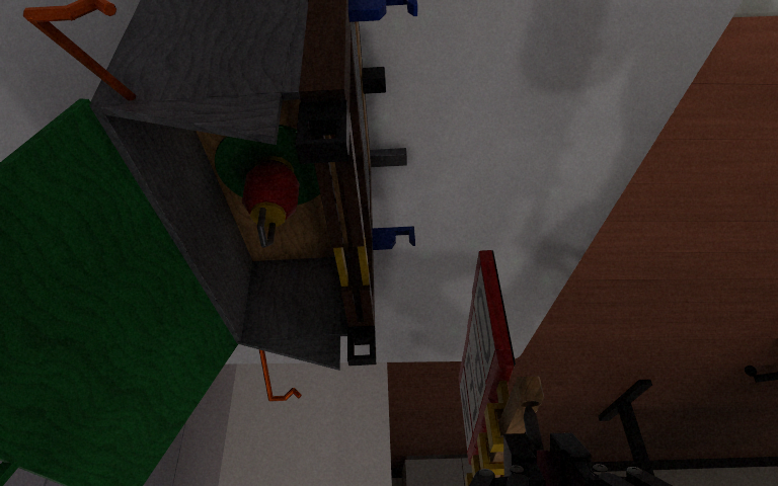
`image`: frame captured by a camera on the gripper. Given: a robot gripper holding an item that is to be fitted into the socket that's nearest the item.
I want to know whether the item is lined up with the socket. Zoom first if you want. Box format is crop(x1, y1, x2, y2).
crop(470, 356, 600, 486)
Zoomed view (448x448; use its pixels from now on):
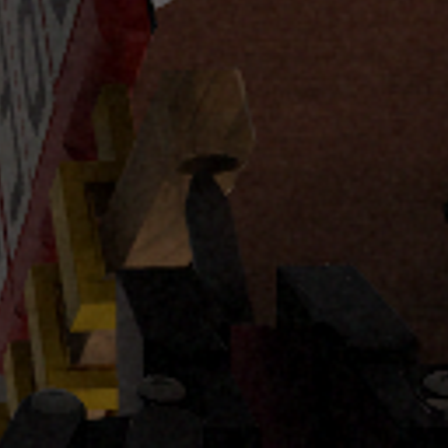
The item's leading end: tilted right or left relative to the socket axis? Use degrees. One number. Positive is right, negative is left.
1
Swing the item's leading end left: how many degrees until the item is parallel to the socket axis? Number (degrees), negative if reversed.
1
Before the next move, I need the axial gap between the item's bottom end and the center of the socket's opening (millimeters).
0.9 mm
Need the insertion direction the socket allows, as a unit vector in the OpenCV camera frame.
[-0.04, -0.80, 0.60]
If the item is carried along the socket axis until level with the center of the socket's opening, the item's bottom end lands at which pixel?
[199, 165]
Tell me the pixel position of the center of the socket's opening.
[207, 164]
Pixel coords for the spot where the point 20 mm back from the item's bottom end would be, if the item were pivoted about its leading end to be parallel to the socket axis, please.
[238, 357]
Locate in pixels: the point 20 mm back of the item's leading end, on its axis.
[235, 353]
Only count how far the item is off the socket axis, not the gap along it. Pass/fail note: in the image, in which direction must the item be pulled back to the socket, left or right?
Right
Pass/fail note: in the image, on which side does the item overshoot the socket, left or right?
Left
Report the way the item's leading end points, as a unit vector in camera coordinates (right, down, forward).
[0.00, -0.75, 0.67]
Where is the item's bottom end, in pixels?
[200, 173]
